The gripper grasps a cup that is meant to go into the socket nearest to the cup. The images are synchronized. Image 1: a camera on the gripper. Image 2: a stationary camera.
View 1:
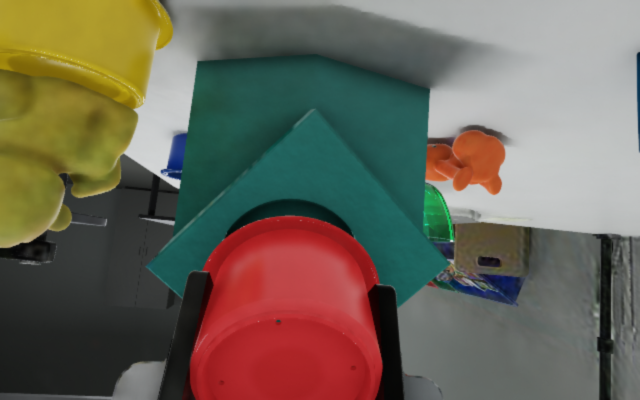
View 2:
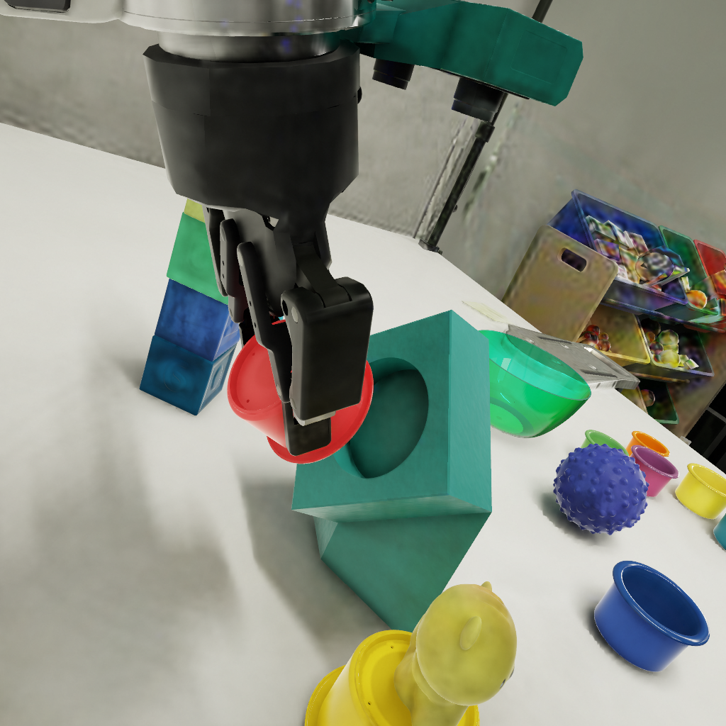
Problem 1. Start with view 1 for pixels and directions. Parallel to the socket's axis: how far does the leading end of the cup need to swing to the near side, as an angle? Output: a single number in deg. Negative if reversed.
-9
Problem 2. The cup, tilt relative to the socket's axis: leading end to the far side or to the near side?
near side
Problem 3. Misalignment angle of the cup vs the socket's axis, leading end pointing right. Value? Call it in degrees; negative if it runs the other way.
1
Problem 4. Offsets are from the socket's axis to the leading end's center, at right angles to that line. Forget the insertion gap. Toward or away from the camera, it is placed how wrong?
Too much toward the camera
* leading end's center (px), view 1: (290, 294)
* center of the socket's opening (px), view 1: (290, 269)
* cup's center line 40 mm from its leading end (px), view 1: (287, 375)
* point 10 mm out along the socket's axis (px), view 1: (290, 277)
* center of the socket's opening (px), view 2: (375, 415)
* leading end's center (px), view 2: (319, 403)
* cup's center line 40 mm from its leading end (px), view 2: (272, 368)
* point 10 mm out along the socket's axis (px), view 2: (365, 410)
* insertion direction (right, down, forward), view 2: [0.63, 0.37, 0.68]
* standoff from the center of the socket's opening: 42 mm
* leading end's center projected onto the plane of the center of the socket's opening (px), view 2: (368, 426)
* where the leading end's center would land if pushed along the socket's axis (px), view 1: (290, 255)
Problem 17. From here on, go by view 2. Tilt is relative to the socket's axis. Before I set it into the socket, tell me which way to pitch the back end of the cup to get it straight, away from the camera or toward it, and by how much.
Away from the camera by 3°
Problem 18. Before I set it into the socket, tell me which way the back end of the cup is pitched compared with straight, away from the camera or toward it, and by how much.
Toward the camera by 3°
